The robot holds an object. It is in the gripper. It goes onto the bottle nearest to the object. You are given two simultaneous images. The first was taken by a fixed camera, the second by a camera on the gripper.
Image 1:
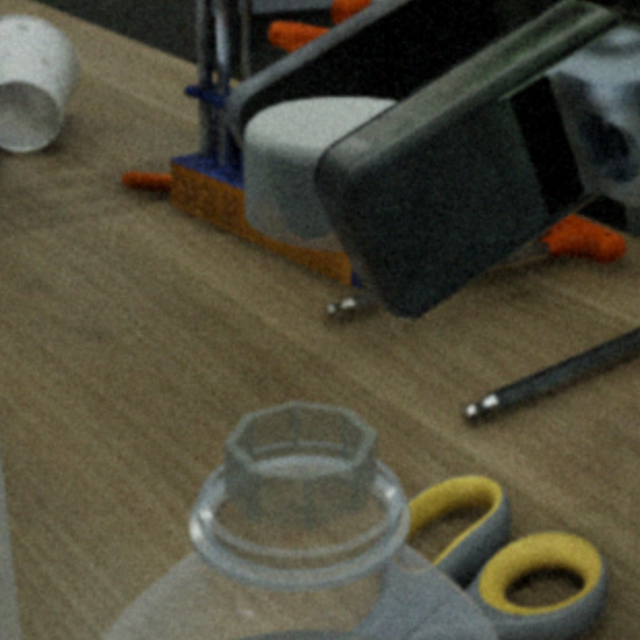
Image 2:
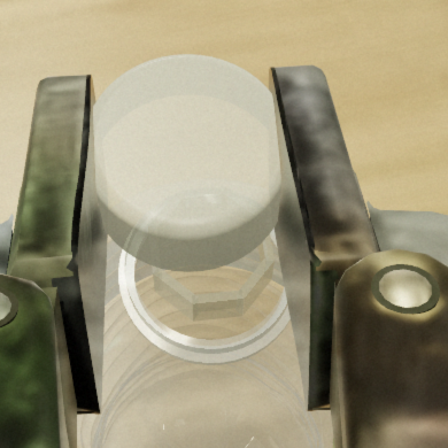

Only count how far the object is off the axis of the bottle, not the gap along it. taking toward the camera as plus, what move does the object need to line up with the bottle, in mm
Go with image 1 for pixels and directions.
-1 mm

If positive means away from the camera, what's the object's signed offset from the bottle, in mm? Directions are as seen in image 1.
-1 mm

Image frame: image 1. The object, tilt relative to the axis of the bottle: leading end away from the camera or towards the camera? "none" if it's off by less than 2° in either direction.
none

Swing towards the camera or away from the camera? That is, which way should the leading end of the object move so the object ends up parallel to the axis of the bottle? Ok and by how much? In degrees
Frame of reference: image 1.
Towards, 1°

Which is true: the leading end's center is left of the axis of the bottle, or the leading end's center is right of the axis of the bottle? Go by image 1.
Right

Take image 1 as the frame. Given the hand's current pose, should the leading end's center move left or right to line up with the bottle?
Left
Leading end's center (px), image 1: (350, 211)
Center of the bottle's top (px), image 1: (301, 438)
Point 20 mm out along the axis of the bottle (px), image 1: (302, 301)
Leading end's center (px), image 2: (188, 178)
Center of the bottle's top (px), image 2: (210, 243)
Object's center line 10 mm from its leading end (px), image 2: (186, 141)
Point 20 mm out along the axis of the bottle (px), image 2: (210, 186)
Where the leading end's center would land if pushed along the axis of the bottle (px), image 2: (191, 273)
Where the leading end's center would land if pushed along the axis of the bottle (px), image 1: (345, 441)
